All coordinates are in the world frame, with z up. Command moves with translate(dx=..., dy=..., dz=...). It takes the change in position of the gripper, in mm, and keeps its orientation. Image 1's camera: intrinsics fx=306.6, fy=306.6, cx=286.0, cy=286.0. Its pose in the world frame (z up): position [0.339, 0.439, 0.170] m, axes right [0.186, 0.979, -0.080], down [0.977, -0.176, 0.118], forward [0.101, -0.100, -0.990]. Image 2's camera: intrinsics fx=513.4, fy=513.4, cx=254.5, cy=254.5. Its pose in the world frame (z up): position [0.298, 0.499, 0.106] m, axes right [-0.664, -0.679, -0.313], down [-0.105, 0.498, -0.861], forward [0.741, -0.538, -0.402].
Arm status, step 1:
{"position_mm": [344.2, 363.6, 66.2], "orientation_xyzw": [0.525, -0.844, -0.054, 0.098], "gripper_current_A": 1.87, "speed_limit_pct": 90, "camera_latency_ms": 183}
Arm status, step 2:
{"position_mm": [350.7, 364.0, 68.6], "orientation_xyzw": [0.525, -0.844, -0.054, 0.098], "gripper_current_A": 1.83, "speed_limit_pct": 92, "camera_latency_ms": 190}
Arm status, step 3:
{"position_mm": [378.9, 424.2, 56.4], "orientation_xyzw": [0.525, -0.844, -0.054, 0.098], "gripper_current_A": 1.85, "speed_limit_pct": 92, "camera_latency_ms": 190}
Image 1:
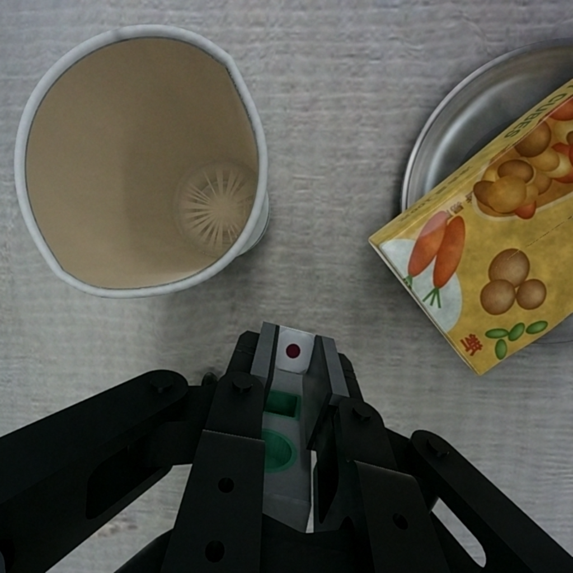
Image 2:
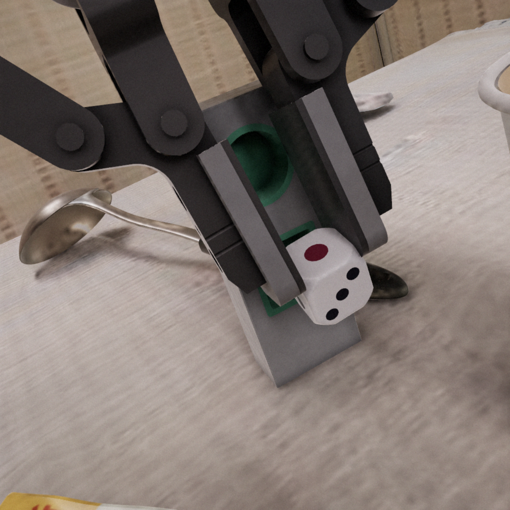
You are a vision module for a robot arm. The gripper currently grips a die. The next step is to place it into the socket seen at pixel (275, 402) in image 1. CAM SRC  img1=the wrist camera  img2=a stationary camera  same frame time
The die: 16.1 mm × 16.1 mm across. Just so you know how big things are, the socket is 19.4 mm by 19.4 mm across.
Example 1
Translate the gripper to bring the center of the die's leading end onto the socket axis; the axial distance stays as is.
translate(dx=-0.6, dy=-1.7, dz=-11.7)
